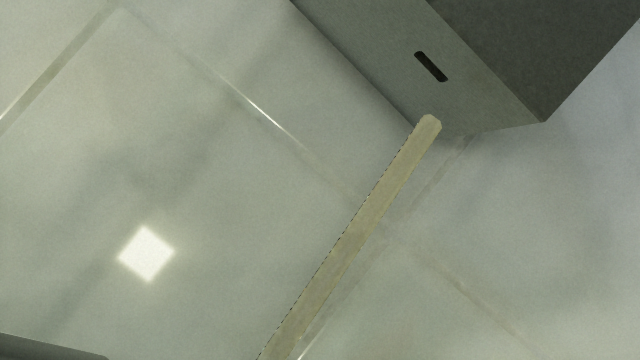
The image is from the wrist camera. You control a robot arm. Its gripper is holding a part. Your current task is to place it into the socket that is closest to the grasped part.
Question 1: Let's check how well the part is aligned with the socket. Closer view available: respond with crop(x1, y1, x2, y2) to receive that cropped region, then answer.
crop(360, 0, 570, 210)
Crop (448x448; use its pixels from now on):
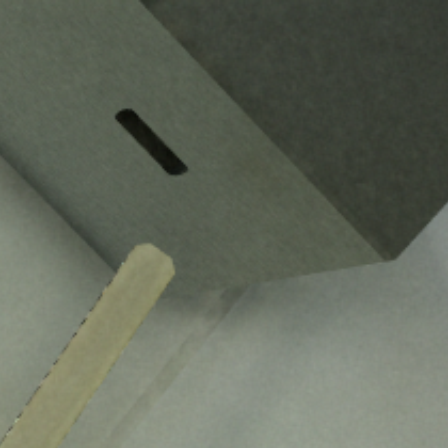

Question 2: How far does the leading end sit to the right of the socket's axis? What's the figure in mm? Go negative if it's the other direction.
9.4

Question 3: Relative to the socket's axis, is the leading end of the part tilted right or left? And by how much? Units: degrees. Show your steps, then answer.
Leading end at [159, 252]
20 mm back along its center line: [62, 394]
If it were straight, that would be at [41, 378]
The difference has a component of 26.0 px right
At about 8.91 px/mm, that's 26.0 / 8.91 = 2.9 mm
Its tail end leans asin(2.9 / 20) = 8° that way, so its leading end points left
Answer: 8° left

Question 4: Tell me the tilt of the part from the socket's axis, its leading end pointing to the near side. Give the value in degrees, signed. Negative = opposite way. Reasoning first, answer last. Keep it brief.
If it were straight, the part would be seen about 73° from end-on
It's seen about 72° from end-on
Its tail end leans 73 - 72 = 1° to the near side, so its leading end points to the far side
Answer: -1

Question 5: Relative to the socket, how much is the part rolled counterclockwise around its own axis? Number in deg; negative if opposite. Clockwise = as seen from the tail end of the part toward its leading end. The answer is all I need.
8

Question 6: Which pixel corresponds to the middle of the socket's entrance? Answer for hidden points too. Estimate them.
[151, 142]

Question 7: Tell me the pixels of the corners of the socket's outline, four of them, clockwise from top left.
[112, 115], [128, 105], [190, 170], [172, 178]

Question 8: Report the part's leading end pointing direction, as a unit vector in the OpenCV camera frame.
[0.57, -0.81, 0.14]

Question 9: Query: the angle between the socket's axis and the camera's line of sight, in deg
70

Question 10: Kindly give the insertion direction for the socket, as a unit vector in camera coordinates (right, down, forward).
[0.69, -0.72, 0.12]

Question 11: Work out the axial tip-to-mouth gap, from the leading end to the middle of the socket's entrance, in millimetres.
9.1

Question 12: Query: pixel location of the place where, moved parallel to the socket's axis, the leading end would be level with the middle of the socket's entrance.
[212, 196]

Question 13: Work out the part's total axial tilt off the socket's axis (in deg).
8
